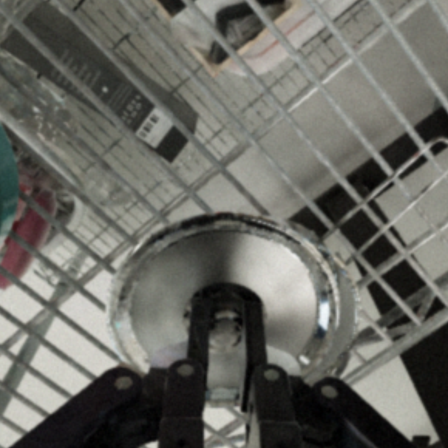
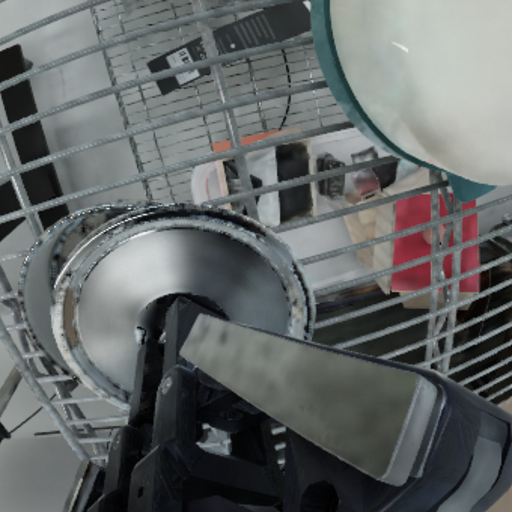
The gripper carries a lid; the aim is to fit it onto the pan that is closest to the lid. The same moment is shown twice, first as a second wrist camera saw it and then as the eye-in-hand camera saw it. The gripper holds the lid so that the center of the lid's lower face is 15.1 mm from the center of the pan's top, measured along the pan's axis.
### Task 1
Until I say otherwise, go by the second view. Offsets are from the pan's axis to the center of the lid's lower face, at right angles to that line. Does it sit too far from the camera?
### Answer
No.
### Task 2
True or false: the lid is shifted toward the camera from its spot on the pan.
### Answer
True
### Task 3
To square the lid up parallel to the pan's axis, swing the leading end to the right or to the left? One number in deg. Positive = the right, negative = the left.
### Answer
1
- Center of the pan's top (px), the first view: (259, 323)
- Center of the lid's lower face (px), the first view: (224, 312)
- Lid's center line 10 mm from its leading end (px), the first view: (224, 327)
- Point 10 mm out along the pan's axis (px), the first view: (261, 338)
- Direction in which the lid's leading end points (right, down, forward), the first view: [-0.06, -0.35, 0.94]
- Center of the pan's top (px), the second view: (127, 318)
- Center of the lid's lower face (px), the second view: (183, 327)
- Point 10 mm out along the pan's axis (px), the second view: (123, 332)
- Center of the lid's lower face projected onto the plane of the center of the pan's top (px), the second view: (183, 306)
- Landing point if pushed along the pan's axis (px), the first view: (225, 291)
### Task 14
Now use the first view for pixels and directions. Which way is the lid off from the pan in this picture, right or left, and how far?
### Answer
Left, 15.5 mm
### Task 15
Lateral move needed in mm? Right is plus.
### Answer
15.5 mm
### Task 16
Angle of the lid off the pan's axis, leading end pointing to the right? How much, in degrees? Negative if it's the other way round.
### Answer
0
